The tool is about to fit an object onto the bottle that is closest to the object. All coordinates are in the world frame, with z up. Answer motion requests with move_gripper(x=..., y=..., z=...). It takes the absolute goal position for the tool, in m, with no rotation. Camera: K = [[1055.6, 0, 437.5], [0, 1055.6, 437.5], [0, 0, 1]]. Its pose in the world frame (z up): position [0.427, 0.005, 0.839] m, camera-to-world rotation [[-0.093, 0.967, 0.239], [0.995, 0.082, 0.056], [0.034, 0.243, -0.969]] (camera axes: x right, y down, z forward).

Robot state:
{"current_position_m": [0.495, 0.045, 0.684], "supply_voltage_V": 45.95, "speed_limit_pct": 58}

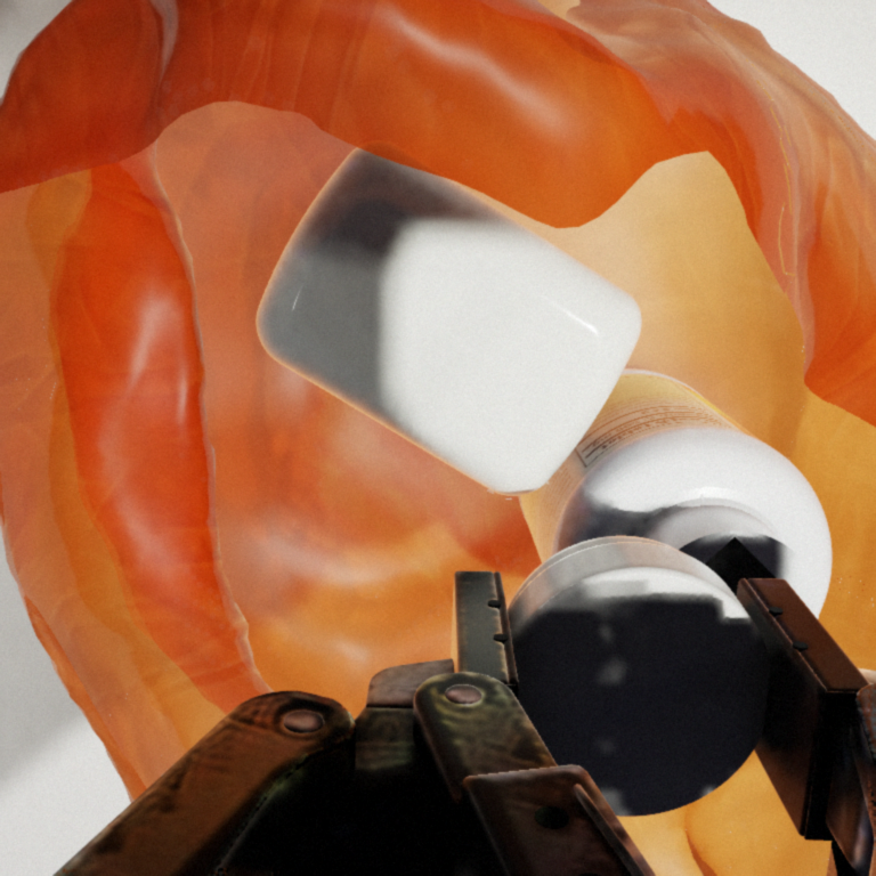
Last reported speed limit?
58%
